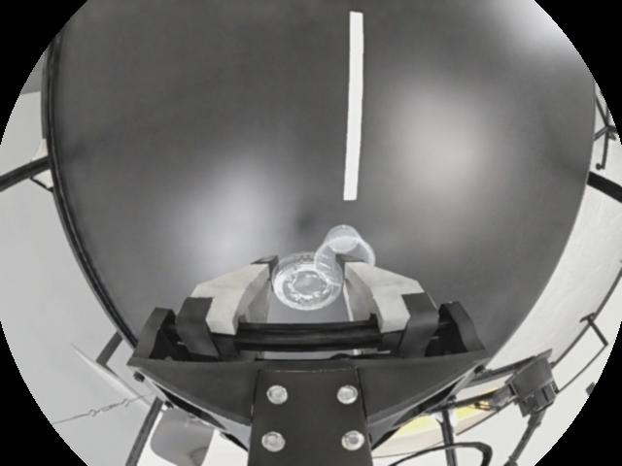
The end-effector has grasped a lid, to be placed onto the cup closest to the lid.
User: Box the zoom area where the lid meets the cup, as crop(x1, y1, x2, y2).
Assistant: crop(180, 190, 380, 390)
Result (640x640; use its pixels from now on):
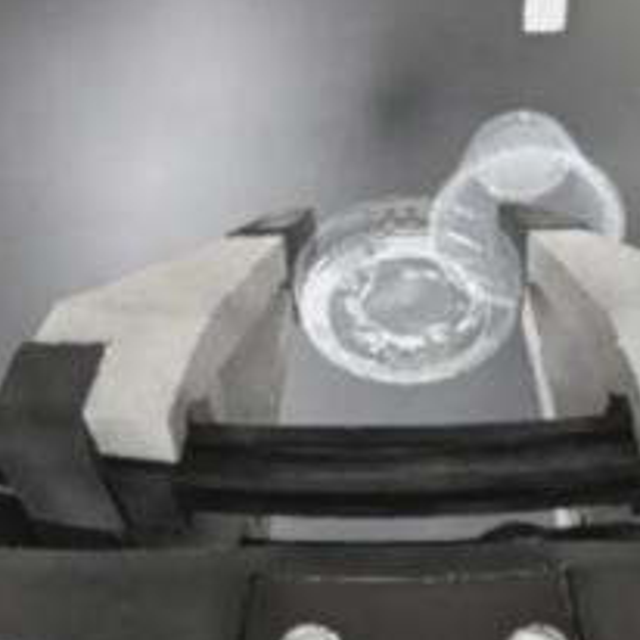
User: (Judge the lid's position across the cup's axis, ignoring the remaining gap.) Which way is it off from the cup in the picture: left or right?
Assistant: Left
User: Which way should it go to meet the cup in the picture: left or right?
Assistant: Right
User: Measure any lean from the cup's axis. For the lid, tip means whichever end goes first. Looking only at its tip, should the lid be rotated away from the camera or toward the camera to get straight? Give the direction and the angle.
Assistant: Away from the camera, 3°
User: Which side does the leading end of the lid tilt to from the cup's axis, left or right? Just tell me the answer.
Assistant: Left
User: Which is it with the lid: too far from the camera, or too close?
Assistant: Too far from the camera, 4.3 mm.
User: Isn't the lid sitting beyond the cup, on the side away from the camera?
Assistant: Yes
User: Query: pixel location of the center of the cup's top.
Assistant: (526, 235)
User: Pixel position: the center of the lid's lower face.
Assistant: (408, 289)
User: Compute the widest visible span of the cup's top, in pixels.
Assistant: 199 px
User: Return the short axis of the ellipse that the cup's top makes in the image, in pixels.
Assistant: 162 px
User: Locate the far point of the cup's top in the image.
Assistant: (519, 310)
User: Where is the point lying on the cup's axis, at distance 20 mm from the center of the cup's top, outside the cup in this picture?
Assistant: (530, 293)
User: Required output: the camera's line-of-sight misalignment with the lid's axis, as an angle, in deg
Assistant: 43 degrees
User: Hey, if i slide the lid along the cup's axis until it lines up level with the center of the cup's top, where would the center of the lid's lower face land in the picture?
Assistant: (414, 246)
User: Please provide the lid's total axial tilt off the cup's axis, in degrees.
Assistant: 7 degrees
